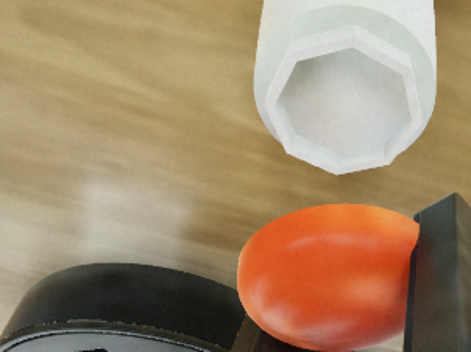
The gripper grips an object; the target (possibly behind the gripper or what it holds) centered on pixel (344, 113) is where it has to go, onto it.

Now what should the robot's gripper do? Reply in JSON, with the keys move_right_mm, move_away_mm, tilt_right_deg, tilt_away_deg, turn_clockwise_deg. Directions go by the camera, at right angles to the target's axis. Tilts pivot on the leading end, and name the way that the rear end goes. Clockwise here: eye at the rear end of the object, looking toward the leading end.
{"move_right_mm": -0.5, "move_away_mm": -14.6, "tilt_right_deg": -5, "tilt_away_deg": -4, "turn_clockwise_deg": 0}
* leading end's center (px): (339, 268)
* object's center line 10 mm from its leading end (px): (343, 329)
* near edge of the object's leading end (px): (343, 201)
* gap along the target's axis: 18.3 mm
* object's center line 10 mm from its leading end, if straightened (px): (336, 326)
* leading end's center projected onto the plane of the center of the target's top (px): (343, 186)
